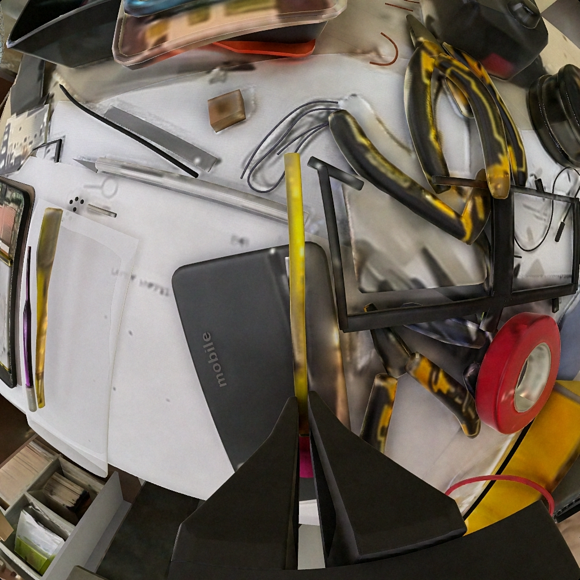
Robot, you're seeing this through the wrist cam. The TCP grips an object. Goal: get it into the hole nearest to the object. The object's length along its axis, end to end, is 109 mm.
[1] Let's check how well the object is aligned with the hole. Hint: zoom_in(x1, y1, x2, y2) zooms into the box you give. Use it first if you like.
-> zoom_in(250, 360, 350, 460)
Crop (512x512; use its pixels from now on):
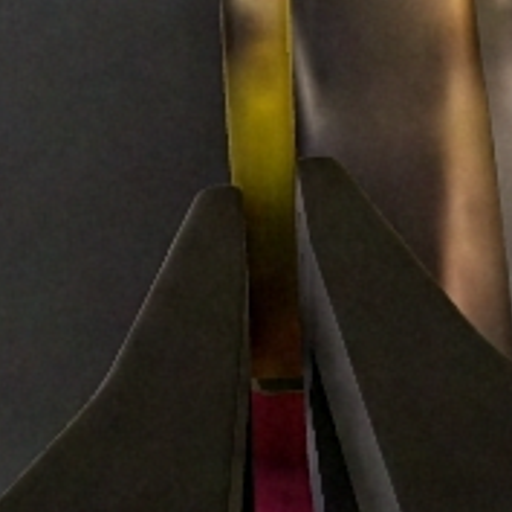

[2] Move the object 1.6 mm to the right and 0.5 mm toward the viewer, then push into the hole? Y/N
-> No. Swing the object's tail end 6 deg away from the viewer, pivoting on its leading end. Then make that move, and guide it straight in.
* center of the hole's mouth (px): [294, 377]
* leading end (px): [275, 371]
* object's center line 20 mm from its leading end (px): [269, 189]
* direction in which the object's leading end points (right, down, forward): [0.05, 0.96, 0.27]
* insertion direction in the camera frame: [0.07, 0.98, 0.17]

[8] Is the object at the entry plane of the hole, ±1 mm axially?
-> yes
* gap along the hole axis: 0.3 mm
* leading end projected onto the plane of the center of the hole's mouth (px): [276, 374]
